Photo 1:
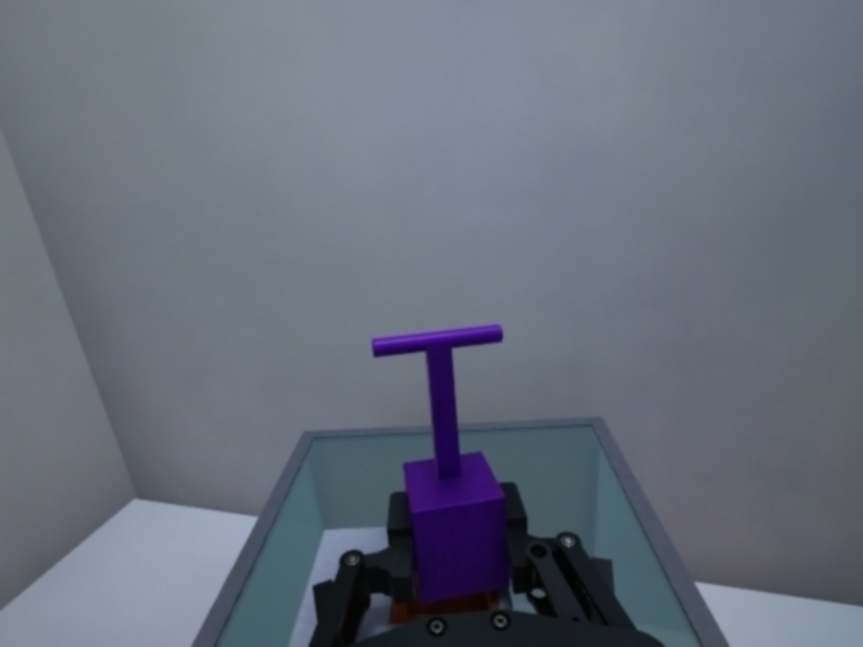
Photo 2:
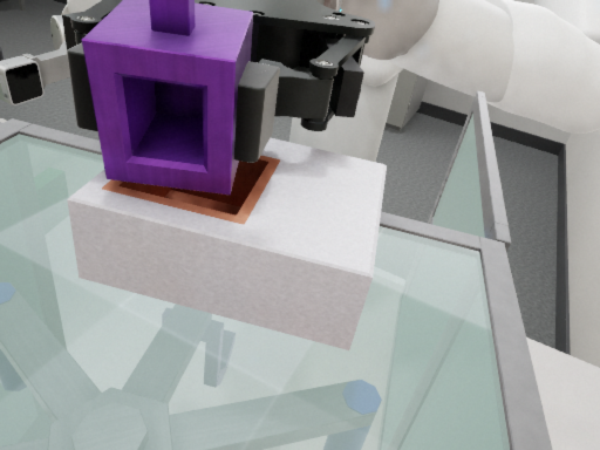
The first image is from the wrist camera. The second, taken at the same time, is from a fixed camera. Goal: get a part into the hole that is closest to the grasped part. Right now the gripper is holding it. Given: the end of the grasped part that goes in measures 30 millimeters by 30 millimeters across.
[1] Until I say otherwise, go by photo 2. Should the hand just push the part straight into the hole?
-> No. Tilt the part's upper end 3° to the right and 7° away from the viewer, pivoting on its bottom. Roll it 10° clockwise, as seen from its upper end. Move the part 4.7 mm to the right and 1.5 mm toward the viewer. Then guide it straight in.

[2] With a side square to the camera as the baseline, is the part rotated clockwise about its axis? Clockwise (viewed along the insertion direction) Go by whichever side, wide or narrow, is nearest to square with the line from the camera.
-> Yes

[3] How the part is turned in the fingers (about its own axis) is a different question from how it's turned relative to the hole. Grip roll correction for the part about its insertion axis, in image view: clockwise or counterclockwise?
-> clockwise
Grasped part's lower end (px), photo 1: (456, 563)
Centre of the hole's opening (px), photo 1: (444, 574)
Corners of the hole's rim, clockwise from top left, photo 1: (405, 543), (483, 539), (490, 612), (398, 615)
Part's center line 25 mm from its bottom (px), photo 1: (451, 501)
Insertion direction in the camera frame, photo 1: [0.08, 0.93, 0.35]
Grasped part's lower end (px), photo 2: (182, 153)
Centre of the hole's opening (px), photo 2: (200, 172)
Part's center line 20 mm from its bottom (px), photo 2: (179, 83)
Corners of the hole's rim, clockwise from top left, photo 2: (118, 186), (171, 138), (268, 161), (236, 215)
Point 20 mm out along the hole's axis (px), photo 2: (202, 102)
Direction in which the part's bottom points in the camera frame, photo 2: [-0.13, 0.74, 0.66]
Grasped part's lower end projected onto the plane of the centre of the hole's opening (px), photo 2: (182, 169)
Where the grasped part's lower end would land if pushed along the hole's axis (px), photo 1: (457, 573)
